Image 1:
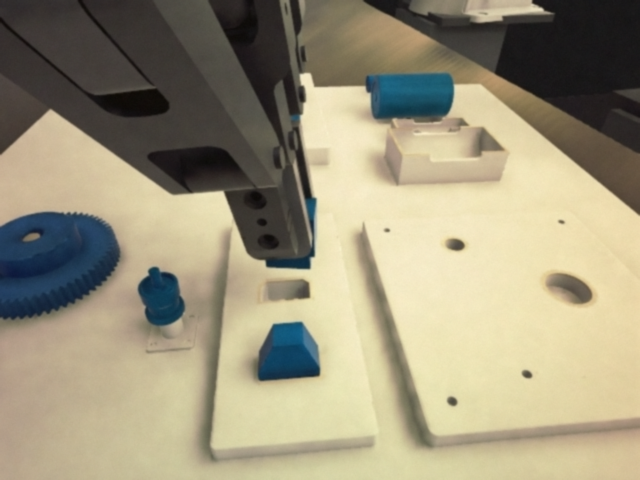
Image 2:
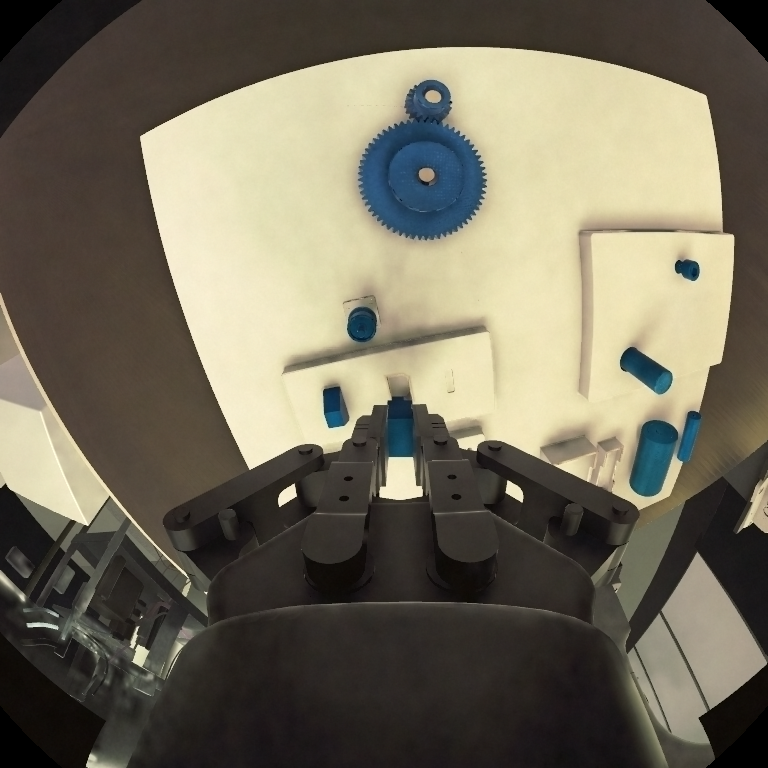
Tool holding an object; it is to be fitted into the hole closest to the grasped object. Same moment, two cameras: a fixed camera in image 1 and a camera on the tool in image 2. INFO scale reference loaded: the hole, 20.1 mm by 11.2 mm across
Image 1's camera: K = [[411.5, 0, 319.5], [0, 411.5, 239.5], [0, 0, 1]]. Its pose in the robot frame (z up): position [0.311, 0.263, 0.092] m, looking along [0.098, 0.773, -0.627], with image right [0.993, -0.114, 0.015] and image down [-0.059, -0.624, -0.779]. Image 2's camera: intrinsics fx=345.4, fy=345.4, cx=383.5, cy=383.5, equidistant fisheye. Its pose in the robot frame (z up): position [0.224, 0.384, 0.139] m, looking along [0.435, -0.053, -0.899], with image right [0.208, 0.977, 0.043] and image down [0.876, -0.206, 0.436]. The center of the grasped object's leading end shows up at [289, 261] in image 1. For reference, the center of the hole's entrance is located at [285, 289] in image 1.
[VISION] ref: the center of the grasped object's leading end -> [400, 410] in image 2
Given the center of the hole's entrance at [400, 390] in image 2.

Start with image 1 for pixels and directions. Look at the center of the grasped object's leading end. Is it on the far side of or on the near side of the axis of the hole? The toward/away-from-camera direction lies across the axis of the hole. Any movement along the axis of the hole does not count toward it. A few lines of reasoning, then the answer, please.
Image 1: leading end at [289, 261], hole at [285, 289]
Image 2: leading end at [400, 410], hole at [400, 390]
Let g be the gap along the axis, d the offset away from image 1's camera, and s the offset to the right in image 1
s ≈ 2.3 mm
In image 1 it looks 10.7 mm out along the axis: 0.7 g + 0.71 d - 0.01 s = 10.7
In image 2 it looks -1.9 mm across the axis (right is positive): 1.0 d = -1.9
Solving: g = 17.2 mm, d = -1.9 mm
=> near side
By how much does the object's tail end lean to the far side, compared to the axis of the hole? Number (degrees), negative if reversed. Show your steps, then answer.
If it were straight, the object would be seen about 48° from end-on
It's seen about 44° from end-on
Its tail end leans 48 - 44 = 4° to the near side, so its leading end points to the far side
=> -4
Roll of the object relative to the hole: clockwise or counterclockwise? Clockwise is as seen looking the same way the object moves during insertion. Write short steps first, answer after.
Across its leading end, its midline runs from [267, 260] to [311, 261]
Matched to the hole, that would run from [267, 262] to [311, 259]
So it's rolled about 10° clockwise
=> clockwise
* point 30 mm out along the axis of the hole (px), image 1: [281, 231]
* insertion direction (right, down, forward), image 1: [-0.02, 0.78, 0.63]
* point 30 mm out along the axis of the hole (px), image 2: [405, 419]
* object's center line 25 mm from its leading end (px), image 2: [400, 438]
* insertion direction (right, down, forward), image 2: [-0.04, -0.44, 0.90]
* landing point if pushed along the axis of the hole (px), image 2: [397, 395]
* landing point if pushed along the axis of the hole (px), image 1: [290, 292]
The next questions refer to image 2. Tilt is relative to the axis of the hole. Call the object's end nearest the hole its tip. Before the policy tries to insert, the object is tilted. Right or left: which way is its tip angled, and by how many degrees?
Right, 4 degrees
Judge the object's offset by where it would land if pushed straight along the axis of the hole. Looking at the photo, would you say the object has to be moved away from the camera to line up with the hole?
No
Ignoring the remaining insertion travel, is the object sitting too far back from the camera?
Yes.
